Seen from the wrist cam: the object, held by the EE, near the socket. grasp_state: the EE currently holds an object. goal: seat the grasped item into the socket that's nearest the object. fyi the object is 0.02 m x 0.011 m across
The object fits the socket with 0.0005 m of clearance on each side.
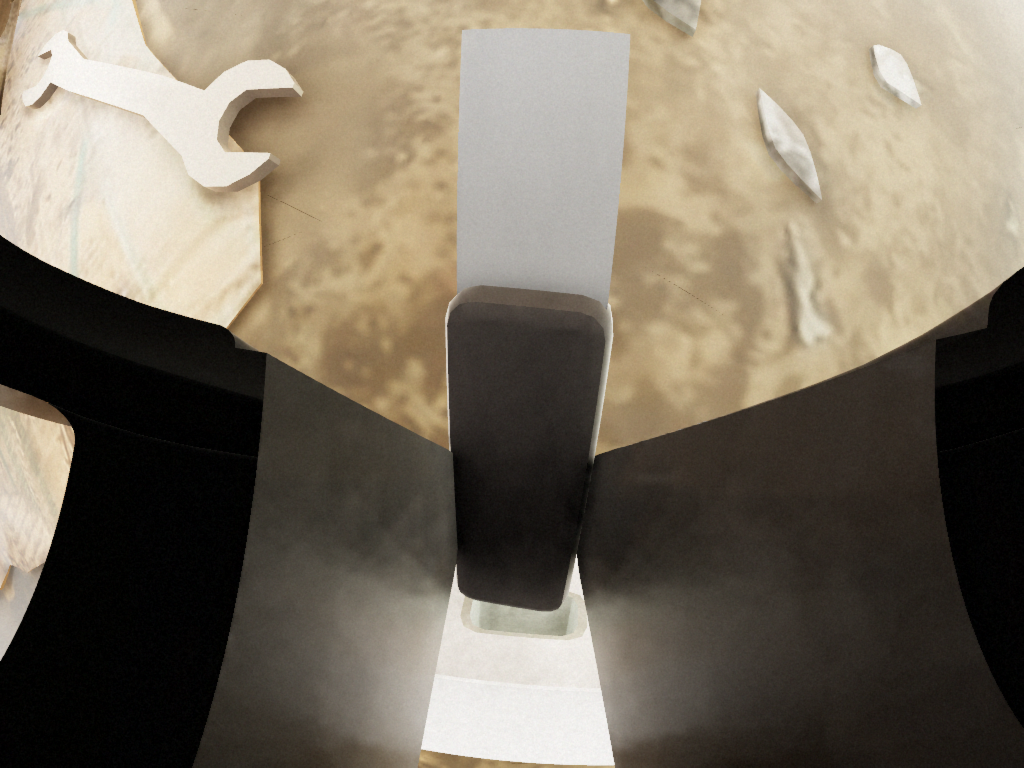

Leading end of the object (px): (513, 589)
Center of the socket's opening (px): (524, 611)
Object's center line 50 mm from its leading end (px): (529, 334)
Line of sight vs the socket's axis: 44°
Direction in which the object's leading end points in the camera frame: [-0.04, 0.88, 0.47]
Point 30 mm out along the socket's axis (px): (536, 483)
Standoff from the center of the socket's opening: 8 mm
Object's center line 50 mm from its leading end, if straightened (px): (532, 315)
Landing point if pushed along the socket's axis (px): (510, 616)
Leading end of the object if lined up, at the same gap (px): (527, 583)
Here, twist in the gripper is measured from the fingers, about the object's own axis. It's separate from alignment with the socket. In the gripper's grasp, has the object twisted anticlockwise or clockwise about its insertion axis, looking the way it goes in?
Clockwise
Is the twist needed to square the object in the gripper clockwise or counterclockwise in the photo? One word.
counterclockwise
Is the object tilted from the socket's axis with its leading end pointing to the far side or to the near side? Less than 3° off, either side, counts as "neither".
Far side
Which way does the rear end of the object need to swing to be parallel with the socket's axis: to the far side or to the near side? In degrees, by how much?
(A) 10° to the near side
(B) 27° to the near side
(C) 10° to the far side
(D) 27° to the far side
C
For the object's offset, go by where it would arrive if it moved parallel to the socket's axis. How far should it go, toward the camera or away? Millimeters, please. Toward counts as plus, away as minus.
-2 mm
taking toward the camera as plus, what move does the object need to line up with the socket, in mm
-2 mm
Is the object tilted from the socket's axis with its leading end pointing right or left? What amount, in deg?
0°
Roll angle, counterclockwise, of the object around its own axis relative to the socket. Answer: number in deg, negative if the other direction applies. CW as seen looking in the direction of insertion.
-5
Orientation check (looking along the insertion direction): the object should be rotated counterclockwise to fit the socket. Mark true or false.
True
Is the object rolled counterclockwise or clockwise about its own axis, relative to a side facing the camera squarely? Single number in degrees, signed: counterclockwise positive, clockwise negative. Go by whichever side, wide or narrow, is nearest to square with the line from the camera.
-7
